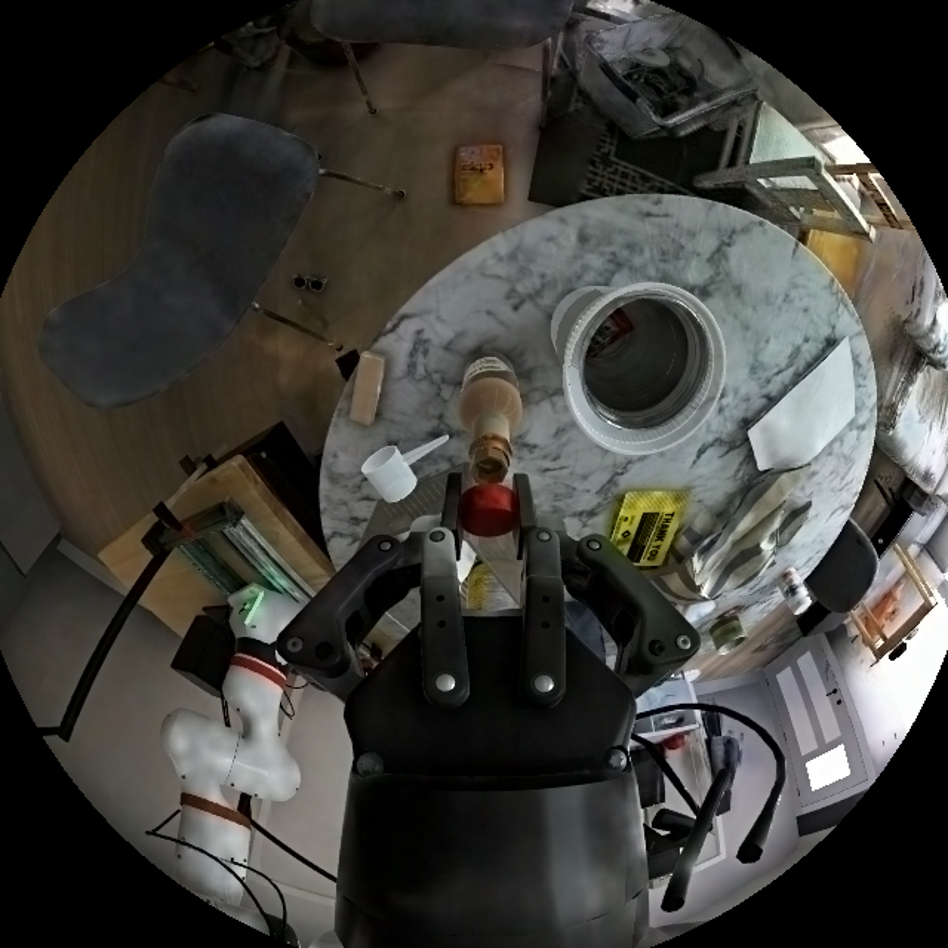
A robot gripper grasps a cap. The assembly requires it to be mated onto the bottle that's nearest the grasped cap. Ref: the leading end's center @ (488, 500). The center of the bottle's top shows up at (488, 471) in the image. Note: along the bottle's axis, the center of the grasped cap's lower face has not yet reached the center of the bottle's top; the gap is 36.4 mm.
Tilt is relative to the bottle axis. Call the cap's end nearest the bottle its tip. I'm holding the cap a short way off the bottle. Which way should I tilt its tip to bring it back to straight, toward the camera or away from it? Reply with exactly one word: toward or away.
away
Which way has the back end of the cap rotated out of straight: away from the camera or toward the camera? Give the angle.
Away from the camera, 13°
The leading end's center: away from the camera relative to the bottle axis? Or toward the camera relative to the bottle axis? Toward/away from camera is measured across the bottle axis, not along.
Toward
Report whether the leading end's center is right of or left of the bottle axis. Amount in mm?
Left, 0.2 mm
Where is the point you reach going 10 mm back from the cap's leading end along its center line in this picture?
(487, 518)
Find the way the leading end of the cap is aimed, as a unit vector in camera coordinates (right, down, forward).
[0.04, -0.75, 0.66]
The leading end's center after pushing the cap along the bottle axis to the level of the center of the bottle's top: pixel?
(488, 457)
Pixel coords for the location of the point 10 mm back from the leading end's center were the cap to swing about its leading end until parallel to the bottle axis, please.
(487, 514)
